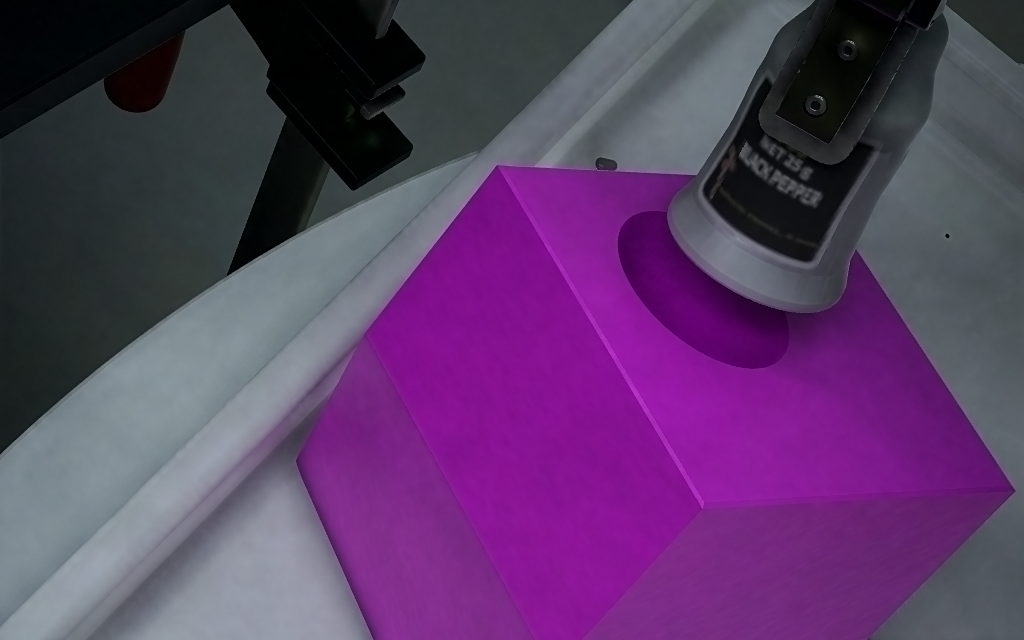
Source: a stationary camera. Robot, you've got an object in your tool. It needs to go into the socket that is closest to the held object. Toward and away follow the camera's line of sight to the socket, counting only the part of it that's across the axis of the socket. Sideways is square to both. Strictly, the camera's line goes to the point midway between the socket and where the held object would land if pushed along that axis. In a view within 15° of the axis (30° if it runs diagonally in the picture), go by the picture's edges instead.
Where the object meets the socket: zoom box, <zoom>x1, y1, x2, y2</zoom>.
<zoom>510, 40, 890, 420</zoom>
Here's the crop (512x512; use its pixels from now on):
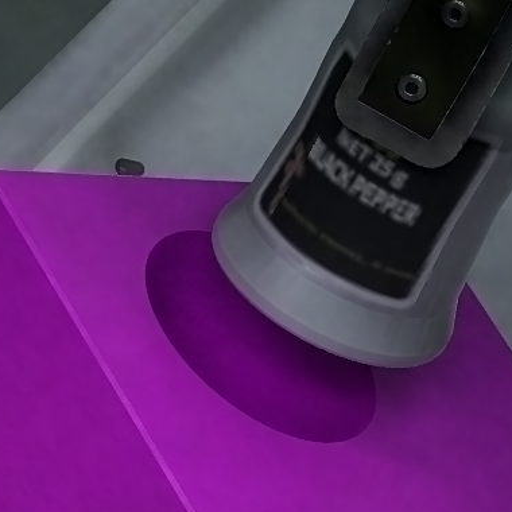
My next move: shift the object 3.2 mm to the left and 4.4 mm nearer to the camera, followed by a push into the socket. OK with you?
Not yet. Swing the object's back end 11° to the right and 3° nearer to the camera, pivoting on its leading end. Then make that move, and guide it straight in.
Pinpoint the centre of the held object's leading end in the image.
[327, 288]
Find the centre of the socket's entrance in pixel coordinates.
[261, 335]
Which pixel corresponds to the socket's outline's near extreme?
[213, 390]
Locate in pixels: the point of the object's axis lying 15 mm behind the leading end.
[366, 217]
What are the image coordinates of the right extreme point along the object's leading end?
[439, 356]
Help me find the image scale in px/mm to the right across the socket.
5.9
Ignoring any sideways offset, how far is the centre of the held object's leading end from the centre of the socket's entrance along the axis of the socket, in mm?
12.7 mm
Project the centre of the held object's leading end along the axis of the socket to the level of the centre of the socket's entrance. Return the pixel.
[285, 337]
